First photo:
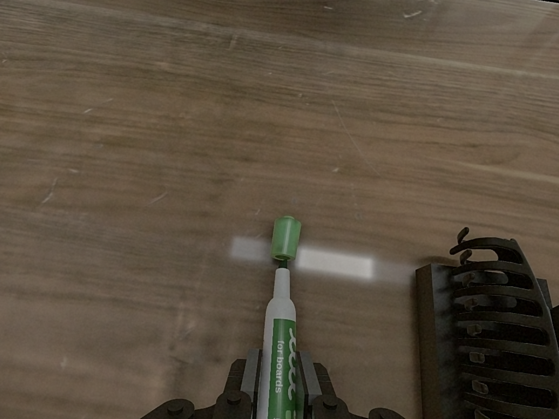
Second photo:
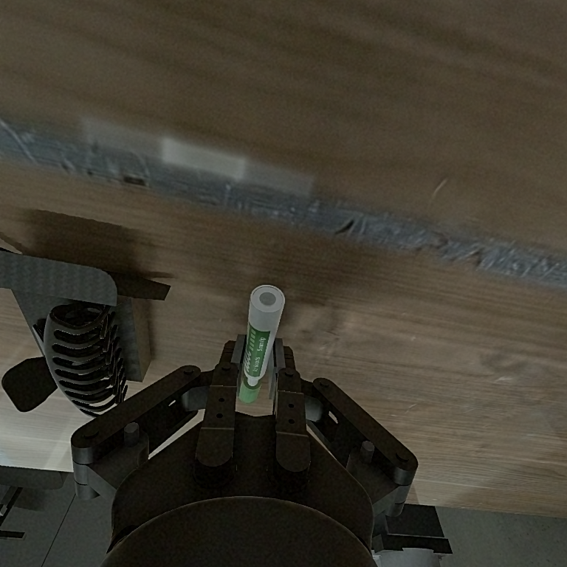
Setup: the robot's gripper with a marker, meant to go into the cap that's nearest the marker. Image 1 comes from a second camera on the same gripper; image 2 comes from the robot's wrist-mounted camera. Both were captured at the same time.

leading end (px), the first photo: [284, 259]
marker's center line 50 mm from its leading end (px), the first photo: [280, 353]
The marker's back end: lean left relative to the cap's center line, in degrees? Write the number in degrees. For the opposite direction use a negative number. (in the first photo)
-6
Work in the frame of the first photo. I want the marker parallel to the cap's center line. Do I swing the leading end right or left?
right
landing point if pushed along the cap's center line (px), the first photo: [285, 255]
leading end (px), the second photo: [251, 385]
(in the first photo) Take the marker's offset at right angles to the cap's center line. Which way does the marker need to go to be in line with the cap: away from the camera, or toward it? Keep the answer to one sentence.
It needs to go away from the camera.
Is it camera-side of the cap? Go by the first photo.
Yes.
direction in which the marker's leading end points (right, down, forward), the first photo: [0.05, -0.85, 0.53]
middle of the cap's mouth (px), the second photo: [252, 380]
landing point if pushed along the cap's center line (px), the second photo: [250, 386]
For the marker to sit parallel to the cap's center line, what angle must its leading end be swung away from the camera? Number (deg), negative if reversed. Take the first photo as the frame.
-9
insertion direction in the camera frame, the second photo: [-0.25, 0.74, 0.62]
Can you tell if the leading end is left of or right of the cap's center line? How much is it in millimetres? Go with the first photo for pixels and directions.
right, 1.3 mm
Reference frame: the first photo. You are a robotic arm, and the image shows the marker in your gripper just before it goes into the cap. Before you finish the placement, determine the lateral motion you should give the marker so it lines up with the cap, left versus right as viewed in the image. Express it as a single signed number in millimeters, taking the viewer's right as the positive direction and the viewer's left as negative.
-1.3 mm
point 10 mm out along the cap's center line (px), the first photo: [280, 273]
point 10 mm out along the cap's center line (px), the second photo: [254, 374]
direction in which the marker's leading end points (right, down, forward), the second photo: [-0.15, 0.64, 0.75]
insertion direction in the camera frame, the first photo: [0.15, -0.91, 0.39]
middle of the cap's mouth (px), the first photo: [282, 257]
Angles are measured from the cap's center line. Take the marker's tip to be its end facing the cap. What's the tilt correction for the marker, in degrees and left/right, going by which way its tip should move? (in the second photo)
3° left
